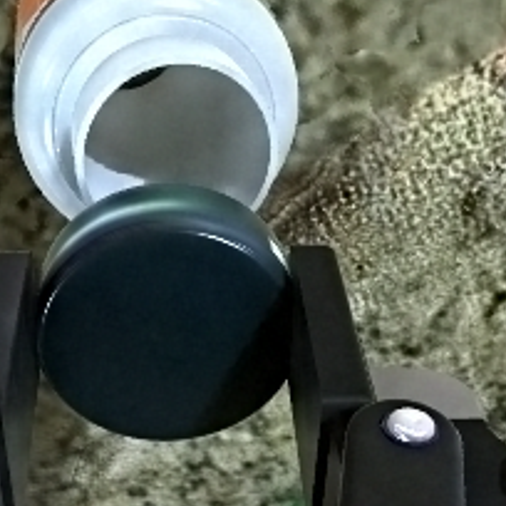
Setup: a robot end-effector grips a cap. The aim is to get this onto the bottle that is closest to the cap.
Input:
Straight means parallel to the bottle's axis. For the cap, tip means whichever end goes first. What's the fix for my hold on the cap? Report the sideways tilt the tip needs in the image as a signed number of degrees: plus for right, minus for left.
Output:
-7°
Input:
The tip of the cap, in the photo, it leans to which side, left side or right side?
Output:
right
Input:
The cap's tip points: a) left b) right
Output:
b
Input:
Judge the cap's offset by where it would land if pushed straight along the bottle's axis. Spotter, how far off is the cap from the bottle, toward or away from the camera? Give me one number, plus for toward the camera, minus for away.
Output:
-19.1 mm
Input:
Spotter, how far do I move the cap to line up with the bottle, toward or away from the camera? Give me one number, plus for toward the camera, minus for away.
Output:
+19.1 mm
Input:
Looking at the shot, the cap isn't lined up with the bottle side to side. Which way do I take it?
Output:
Right
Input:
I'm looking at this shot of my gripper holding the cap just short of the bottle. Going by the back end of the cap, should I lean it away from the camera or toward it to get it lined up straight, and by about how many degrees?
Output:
Toward the camera, 3°
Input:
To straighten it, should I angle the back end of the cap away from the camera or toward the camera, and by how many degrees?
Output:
Toward the camera, 3 degrees
